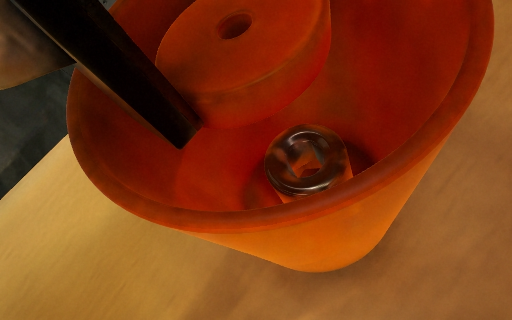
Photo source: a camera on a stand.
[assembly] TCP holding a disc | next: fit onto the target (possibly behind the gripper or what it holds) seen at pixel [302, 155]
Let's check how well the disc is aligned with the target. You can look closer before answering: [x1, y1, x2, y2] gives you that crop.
[130, 10, 420, 300]
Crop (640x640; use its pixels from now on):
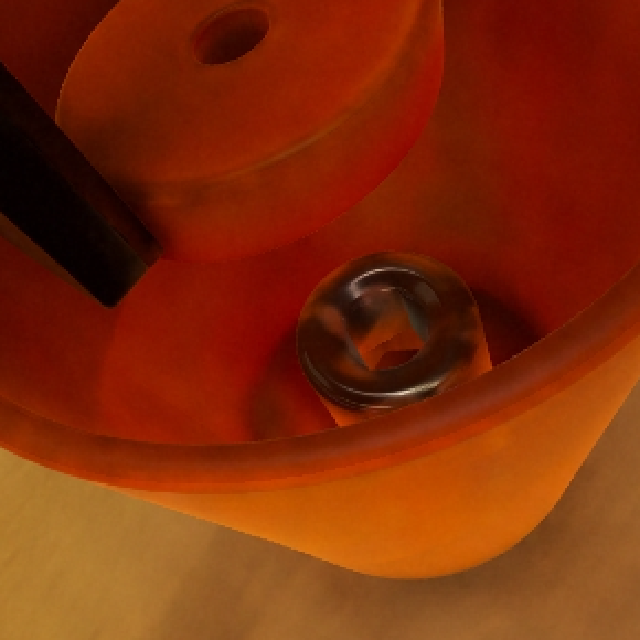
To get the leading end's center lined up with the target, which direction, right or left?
right
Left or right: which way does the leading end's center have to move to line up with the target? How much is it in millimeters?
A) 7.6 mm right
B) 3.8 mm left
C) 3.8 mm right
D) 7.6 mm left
C
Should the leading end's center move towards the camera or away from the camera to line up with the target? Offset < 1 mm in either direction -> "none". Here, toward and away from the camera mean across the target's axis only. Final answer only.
towards
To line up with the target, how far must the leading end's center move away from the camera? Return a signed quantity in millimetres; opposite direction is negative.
-2.3
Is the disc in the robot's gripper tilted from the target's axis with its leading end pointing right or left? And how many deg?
right, 2°
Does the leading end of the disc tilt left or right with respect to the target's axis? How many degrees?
right, 2°
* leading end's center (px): [258, 112]
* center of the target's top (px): [381, 321]
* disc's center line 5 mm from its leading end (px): [238, 74]
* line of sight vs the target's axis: 31°
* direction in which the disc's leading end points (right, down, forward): [0.35, 0.49, 0.80]
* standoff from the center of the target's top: 42.4 mm
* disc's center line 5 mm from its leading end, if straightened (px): [241, 74]
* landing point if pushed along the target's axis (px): [351, 319]
